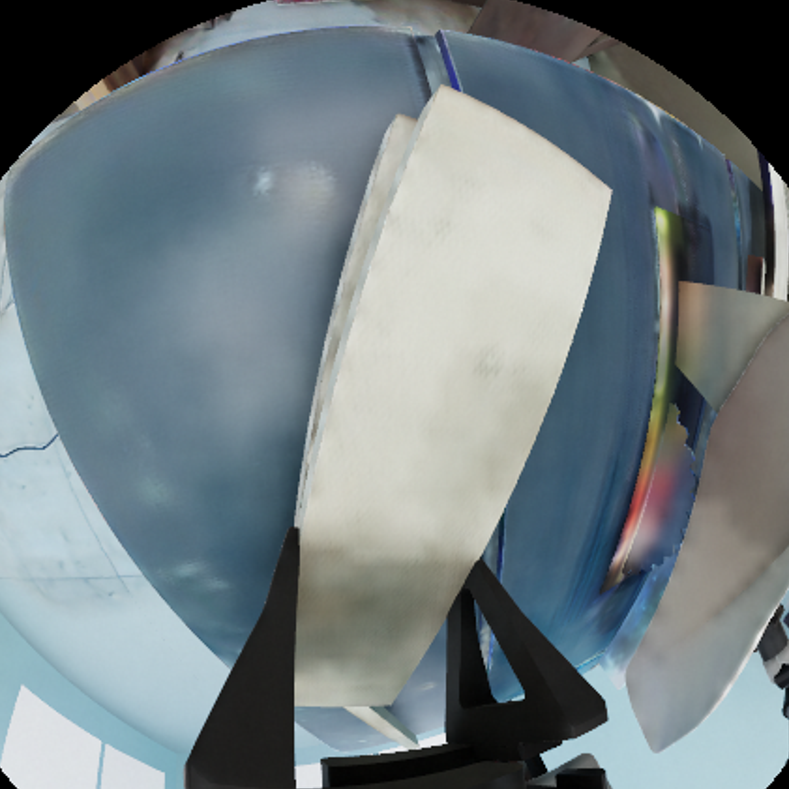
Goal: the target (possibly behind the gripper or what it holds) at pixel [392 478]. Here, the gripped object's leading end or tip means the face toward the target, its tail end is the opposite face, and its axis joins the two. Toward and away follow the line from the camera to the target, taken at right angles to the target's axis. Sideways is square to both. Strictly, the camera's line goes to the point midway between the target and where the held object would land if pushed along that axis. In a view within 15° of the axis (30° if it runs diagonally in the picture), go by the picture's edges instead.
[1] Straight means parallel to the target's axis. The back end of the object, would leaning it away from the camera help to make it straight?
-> Yes
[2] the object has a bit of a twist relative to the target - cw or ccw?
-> cw
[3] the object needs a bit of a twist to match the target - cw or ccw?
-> ccw
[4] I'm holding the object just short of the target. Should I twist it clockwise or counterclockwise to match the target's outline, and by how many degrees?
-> Counterclockwise, 3.1 degrees.
